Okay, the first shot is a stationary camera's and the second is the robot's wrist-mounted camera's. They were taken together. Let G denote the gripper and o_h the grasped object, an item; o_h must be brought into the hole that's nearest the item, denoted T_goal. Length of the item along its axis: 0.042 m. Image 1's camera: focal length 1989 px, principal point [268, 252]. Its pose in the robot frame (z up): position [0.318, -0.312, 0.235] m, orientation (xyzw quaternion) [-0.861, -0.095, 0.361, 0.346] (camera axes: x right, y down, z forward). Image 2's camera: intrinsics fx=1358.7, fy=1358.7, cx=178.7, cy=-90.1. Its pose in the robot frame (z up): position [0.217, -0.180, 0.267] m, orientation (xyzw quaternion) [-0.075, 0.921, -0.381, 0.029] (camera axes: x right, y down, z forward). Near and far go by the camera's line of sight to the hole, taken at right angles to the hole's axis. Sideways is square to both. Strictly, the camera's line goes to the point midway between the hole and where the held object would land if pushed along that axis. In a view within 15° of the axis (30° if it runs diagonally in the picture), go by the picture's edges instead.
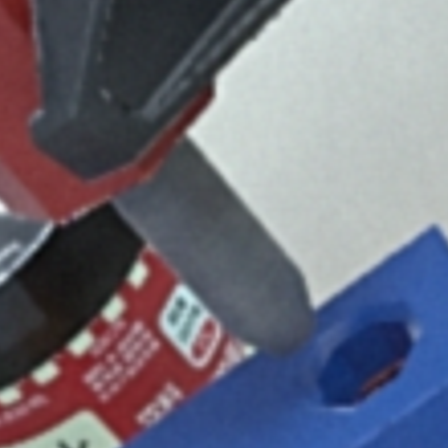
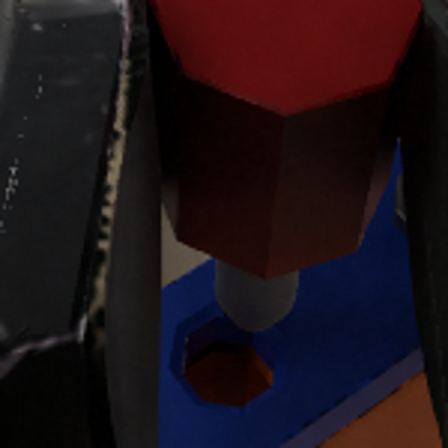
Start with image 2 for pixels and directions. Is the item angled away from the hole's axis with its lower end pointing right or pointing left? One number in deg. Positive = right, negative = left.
-0.6

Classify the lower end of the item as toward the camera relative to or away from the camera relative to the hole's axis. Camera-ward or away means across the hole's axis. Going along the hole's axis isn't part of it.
Away

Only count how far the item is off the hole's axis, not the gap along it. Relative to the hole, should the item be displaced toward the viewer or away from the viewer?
Toward the viewer

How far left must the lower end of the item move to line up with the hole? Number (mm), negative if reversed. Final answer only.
+2
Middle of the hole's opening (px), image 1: [357, 355]
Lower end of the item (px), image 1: [295, 338]
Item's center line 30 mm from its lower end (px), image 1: [40, 39]
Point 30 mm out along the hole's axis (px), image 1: [115, 65]
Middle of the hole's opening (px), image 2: [228, 355]
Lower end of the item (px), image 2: [252, 311]
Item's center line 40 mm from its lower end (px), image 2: [284, 17]
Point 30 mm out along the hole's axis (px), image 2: [240, 161]
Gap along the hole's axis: 5 mm
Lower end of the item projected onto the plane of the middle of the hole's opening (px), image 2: [250, 336]
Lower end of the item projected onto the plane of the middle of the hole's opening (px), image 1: [329, 378]
